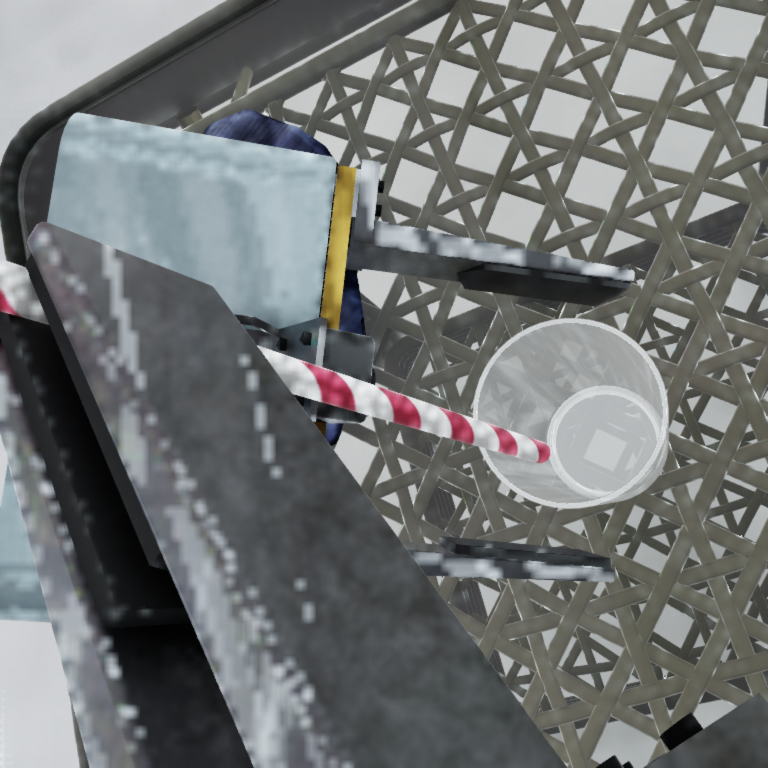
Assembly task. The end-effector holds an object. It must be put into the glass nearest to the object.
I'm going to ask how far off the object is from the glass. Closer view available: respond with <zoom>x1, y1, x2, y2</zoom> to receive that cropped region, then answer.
<zoom>328, 220, 768, 660</zoom>
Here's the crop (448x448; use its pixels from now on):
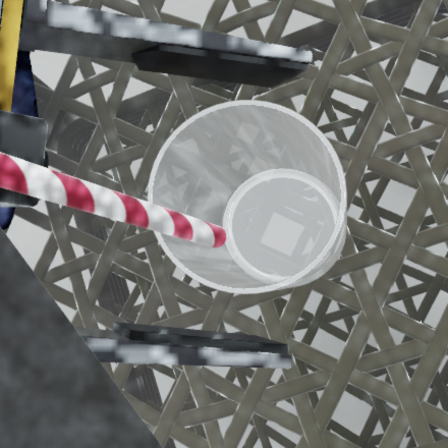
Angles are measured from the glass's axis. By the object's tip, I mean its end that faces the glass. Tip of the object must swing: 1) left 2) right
1
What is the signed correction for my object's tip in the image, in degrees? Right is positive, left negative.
-15°
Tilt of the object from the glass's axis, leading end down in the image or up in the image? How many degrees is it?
Down, 5°
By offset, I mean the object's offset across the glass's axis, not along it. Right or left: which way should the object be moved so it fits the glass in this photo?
right
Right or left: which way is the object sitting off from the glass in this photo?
left
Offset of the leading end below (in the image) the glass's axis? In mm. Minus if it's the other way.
12.3
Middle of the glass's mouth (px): (242, 194)
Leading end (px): (216, 236)
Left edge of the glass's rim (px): (151, 199)
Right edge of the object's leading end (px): (226, 236)
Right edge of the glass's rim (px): (340, 190)
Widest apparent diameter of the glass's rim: 188 px
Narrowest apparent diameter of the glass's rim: 179 px
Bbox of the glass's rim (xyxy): [152, 105, 339, 287]
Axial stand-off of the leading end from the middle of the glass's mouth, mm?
Hard to tell from nearly end-on: probably 0 to 20 mm. A side view would help.
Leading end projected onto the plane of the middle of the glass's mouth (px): (217, 237)
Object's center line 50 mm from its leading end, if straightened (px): (177, 222)
